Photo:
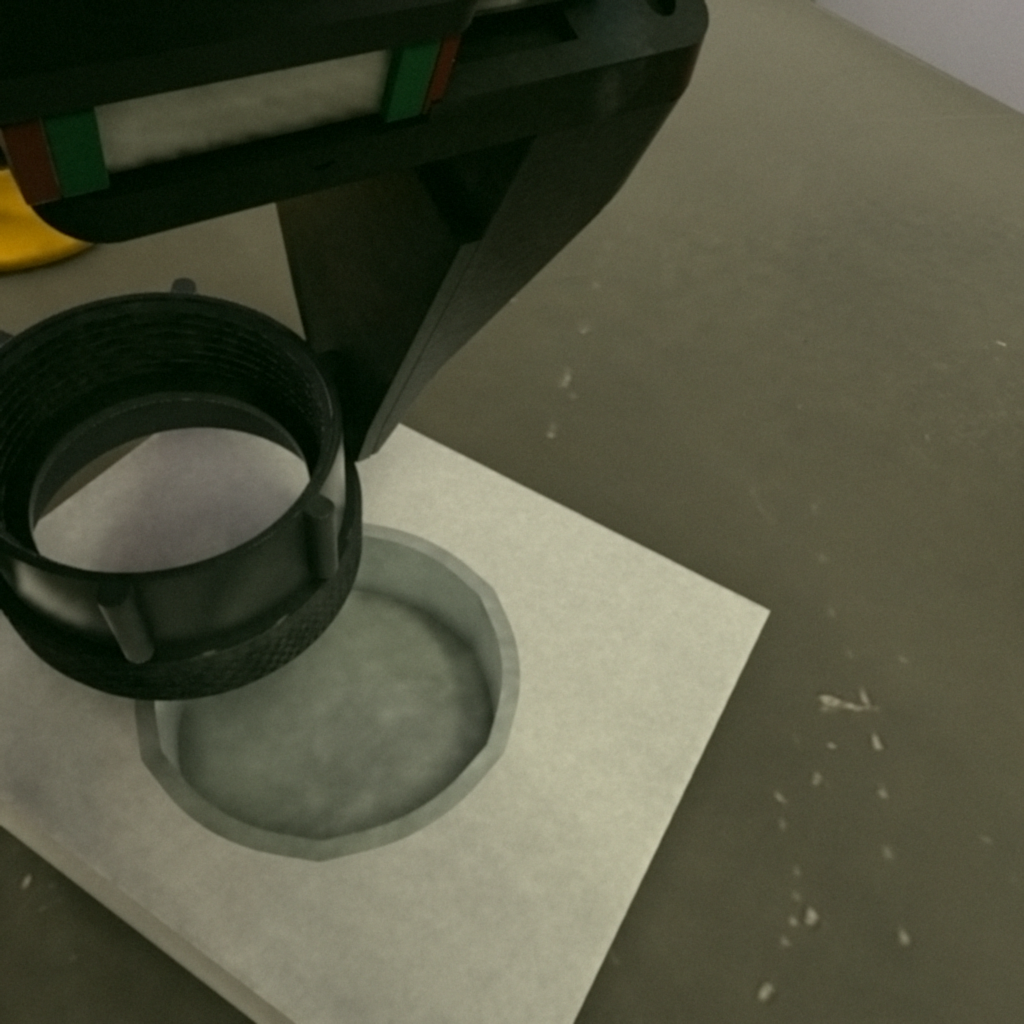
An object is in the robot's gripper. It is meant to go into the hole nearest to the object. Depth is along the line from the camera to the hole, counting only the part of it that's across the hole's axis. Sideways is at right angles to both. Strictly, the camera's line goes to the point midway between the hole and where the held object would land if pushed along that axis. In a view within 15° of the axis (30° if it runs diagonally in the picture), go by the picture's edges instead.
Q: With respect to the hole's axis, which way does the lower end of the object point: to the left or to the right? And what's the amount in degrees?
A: 0 degrees

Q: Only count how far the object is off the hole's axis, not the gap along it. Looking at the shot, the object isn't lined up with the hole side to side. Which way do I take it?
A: Right

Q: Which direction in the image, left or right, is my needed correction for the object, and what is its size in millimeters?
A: Right, 18 mm

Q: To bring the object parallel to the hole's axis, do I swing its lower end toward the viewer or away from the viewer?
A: Toward

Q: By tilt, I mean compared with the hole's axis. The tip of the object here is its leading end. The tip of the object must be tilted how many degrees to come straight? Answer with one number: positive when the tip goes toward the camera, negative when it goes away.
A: +6°

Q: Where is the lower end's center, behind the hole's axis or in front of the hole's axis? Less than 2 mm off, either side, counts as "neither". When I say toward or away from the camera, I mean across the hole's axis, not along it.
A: Behind

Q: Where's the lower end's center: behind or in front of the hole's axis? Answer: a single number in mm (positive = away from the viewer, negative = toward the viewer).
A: 21

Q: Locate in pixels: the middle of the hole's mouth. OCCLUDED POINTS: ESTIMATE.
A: [334, 666]

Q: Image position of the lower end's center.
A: [193, 544]

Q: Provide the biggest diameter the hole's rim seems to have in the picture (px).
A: 354 px

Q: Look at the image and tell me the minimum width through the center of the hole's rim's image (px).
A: 298 px

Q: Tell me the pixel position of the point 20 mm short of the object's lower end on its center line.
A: [171, 472]

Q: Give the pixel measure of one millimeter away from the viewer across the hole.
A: 5.1

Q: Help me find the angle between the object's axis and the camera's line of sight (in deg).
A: 33 degrees

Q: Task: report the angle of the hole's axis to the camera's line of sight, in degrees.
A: 30 degrees

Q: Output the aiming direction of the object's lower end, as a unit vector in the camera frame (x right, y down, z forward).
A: [-0.14, 0.56, 0.82]

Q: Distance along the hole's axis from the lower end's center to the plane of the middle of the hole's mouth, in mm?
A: 15 mm

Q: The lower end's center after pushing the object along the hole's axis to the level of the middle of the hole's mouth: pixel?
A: [208, 594]
